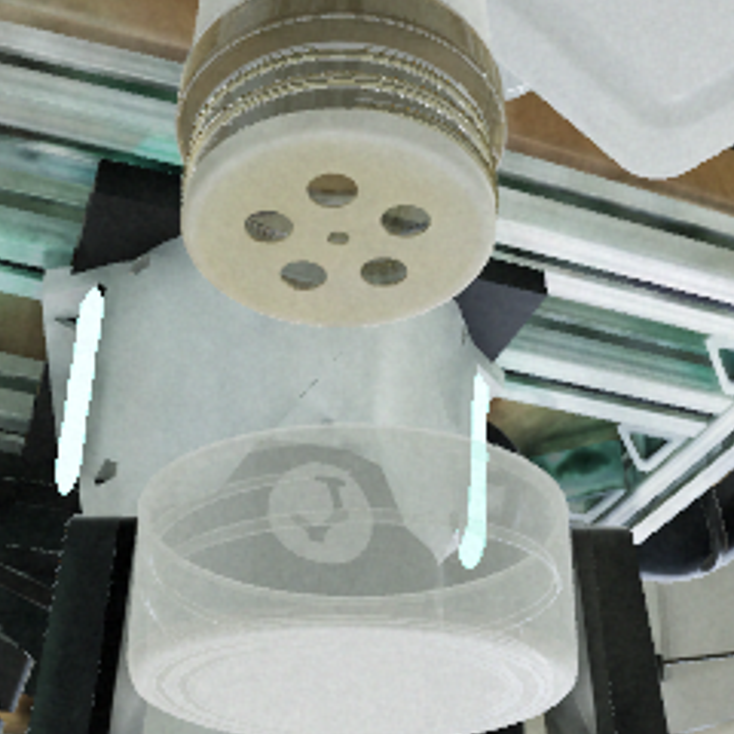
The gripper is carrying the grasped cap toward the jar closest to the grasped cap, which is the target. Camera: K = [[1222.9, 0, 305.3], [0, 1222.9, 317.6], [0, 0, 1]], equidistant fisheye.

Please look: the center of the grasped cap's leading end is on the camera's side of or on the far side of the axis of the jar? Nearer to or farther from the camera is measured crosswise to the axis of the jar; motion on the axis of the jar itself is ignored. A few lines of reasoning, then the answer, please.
Leading end at [352, 524], jar at [339, 239]
Gap along the axis ≈ 41.3 mm
Pushed straight on, it lands at [353, 215]
Its miss has a component of 24.4 px towards the camera
Scale that way ≈ 5.25 px/mm
Offset = 24.4 / 5.25 = 4.6 mm
Answer: Camera's side

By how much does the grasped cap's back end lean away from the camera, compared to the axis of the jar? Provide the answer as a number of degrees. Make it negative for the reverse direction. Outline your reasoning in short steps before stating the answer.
Leading end at [352, 524]
10 mm back along its center line: [351, 616]
If it were straight, that would be at [352, 614]
The difference has a component of 1.6 px away from the camera
At about 3.76 px/mm, that's 1.6 / 3.76 = 0.4 mm
Its back end leans asin(0.4 / 10) = 2° that way, so its leading end points towards the camera
Answer: +2

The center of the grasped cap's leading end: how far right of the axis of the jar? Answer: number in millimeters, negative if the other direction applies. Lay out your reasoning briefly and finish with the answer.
Leading end at [352, 524], jar at [339, 239]
Gap along the axis ≈ 41.3 mm
Pushed straight on, it lands at [353, 215]
Its miss has a component of 14.6 px right
Scale that way ≈ 8.15 px/mm
Offset = 14.6 / 8.15 = 1.8 mm
Answer: +1.8

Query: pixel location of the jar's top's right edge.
[498, 241]

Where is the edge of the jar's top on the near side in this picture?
[338, 127]

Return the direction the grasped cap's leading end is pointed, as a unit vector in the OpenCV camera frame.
[0.03, -0.84, 0.55]

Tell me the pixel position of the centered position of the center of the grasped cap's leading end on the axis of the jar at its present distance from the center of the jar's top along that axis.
[335, 543]
